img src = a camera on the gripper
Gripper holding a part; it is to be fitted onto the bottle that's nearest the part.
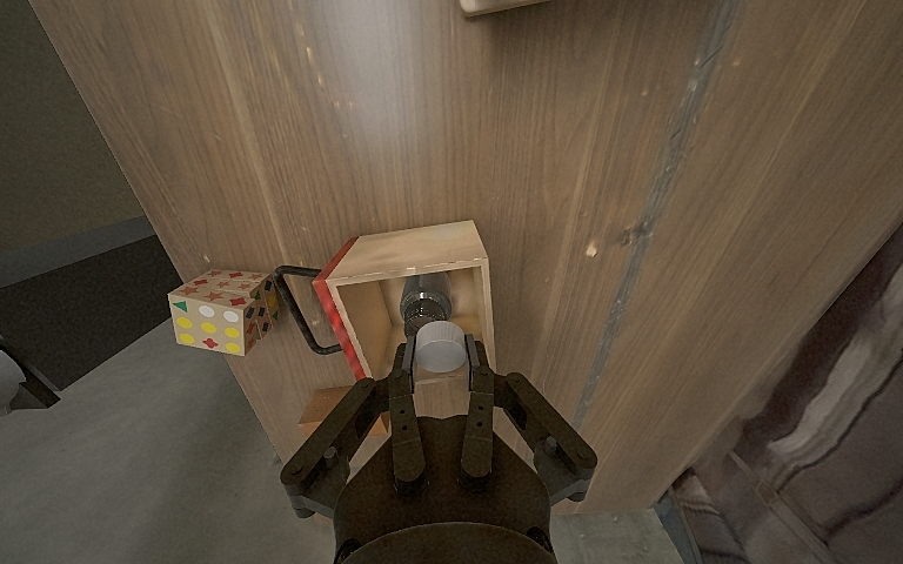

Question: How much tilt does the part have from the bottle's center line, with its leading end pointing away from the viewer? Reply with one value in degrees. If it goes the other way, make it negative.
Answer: -8
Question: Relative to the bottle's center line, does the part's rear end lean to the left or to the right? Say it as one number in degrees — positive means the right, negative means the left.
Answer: 1
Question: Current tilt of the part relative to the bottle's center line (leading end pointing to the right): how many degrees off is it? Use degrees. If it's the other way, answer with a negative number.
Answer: -1
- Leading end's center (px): (440, 337)
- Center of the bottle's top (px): (424, 331)
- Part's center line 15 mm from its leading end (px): (440, 353)
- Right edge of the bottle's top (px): (445, 331)
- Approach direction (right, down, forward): [-0.04, -0.49, 0.87]
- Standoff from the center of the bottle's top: 7.3 mm
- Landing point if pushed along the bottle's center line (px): (440, 331)
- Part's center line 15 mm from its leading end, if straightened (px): (440, 351)
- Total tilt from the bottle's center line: 8°
